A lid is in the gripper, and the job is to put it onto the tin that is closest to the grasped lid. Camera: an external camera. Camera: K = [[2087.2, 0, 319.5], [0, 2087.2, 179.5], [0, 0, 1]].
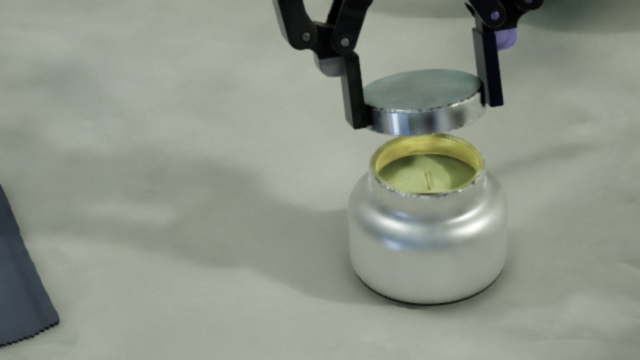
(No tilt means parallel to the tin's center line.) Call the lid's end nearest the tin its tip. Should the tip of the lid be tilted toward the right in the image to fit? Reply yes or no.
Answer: no

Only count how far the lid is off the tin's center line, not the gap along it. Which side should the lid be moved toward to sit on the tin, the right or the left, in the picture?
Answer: right

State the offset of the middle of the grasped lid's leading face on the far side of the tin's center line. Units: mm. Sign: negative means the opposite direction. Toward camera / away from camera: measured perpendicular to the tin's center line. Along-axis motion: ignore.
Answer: 9.2

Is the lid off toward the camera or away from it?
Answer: away

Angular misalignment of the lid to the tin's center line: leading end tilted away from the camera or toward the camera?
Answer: Toward

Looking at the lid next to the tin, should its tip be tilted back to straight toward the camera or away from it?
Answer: Its tip should be tilted back away from the camera.

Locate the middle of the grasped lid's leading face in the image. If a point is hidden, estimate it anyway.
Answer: (423, 114)

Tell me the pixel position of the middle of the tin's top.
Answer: (427, 163)

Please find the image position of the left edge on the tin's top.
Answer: (368, 163)

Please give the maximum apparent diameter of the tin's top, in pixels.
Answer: 118 px

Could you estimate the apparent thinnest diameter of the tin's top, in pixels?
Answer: 66 px

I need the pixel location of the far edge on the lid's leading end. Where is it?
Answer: (424, 93)

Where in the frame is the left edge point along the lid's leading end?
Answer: (359, 119)

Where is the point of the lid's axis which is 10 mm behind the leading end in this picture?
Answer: (421, 95)

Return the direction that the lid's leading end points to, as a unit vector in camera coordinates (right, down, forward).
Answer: [0.11, 0.93, 0.36]

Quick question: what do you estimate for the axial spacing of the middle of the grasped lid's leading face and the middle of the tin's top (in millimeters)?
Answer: 23.3 mm

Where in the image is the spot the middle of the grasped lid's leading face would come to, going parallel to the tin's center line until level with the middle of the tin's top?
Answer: (423, 152)
